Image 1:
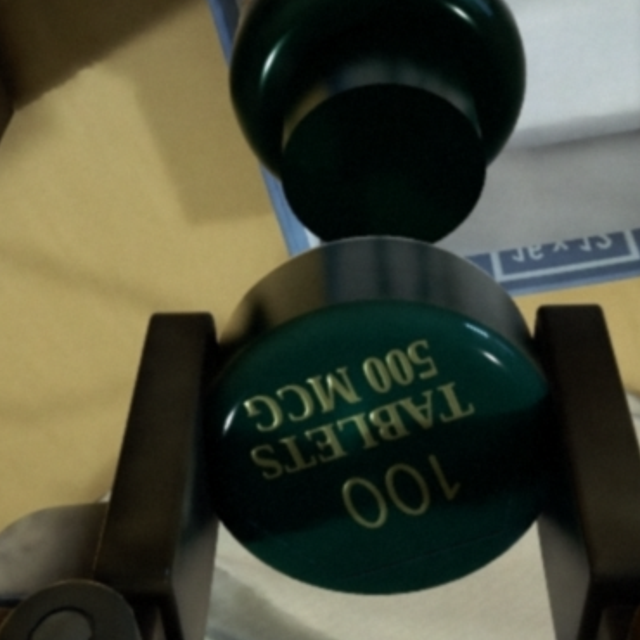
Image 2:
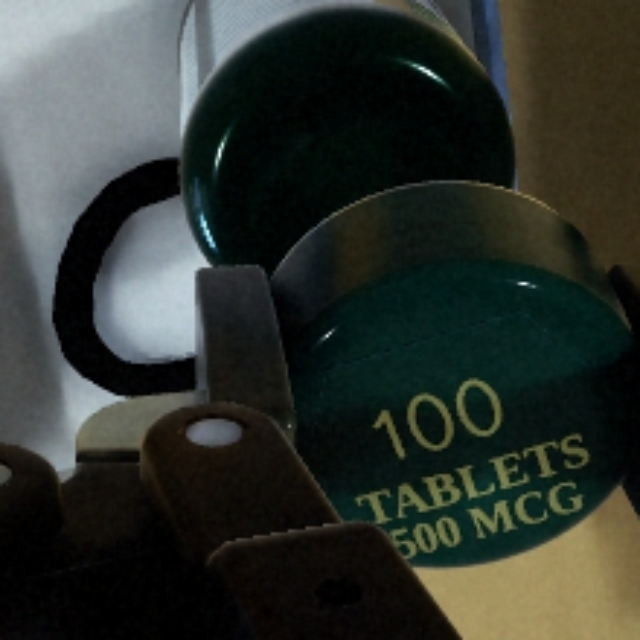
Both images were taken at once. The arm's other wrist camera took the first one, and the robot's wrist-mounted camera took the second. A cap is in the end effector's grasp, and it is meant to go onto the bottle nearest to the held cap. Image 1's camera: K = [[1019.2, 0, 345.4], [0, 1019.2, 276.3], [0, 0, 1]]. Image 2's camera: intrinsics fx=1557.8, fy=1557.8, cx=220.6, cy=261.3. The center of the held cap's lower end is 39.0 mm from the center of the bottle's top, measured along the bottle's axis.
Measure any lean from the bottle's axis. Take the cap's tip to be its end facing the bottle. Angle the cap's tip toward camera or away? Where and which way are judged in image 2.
away
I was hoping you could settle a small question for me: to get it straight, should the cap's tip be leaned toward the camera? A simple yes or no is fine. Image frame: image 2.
No
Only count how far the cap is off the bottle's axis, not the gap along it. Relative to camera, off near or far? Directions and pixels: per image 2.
Near
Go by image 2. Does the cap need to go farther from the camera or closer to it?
Farther from the camera, by 2.9 mm.
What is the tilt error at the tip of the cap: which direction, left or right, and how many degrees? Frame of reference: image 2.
Right, 4°
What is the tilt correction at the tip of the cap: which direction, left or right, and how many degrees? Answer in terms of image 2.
Left, 4°
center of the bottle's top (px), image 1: (383, 175)
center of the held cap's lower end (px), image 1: (375, 377)
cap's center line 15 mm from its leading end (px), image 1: (379, 453)
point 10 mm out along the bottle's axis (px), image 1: (386, 213)
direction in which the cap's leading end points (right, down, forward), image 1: [0.00, -0.47, 0.88]
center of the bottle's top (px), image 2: (368, 238)
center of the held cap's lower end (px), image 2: (432, 332)
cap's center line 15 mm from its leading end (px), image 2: (453, 417)
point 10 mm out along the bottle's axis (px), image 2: (377, 266)
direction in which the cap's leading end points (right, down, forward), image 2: [-0.03, -0.55, 0.84]
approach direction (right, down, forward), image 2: [-0.03, -0.37, 0.93]
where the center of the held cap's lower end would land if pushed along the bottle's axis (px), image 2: (387, 210)
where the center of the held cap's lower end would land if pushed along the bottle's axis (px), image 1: (367, 197)
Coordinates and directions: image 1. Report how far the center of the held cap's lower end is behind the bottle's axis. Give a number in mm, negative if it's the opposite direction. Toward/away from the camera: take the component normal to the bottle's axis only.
3.9
